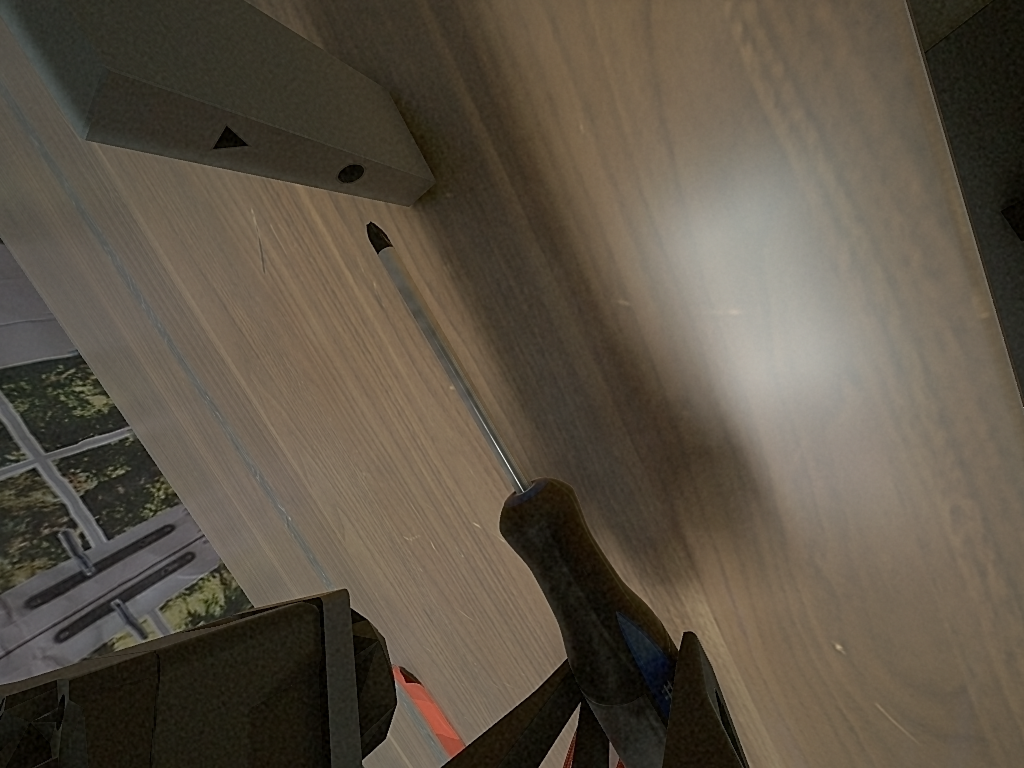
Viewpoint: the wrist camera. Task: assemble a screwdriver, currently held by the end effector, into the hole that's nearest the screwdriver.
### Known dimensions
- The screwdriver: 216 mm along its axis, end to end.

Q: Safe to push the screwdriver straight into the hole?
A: No. Tilt the screwdriver's rear end 8° away from the camera, pivoting on its leading end. Shift the screwdriver 3 mm right and 6 mm away from the camera. Then guide it straight in.

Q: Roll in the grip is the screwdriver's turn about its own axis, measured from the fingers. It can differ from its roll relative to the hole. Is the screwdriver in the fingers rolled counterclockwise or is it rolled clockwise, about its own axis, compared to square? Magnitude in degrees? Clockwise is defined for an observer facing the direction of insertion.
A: clockwise, 13°

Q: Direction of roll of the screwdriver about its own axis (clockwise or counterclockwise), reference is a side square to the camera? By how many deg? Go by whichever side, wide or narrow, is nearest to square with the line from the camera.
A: counterclockwise, 20°
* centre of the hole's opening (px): (351, 173)
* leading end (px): (370, 224)
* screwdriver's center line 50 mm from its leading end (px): (445, 353)
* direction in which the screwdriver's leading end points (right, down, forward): [-0.50, -0.86, 0.01]
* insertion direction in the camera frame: [-0.48, -0.87, -0.12]
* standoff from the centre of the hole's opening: 20 mm
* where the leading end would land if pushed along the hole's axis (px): (338, 168)
